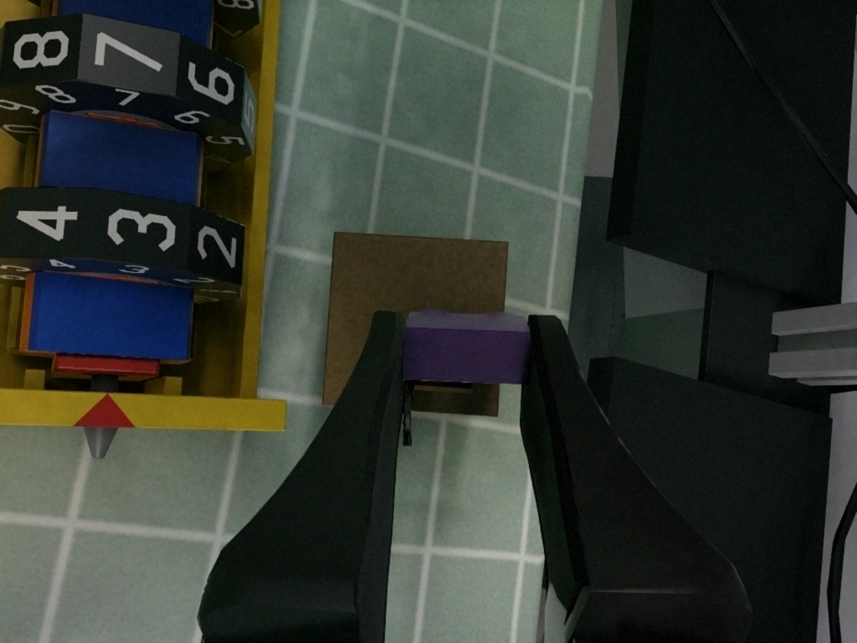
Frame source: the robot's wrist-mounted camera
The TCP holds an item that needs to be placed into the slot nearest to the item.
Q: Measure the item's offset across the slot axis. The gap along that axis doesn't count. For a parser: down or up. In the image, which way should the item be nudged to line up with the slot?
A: down

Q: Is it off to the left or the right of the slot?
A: right

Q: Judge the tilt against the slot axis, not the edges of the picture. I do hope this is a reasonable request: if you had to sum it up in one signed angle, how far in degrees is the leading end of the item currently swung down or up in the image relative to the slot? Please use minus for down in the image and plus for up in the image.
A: +12°

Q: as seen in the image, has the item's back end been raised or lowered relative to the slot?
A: it's been lowered.
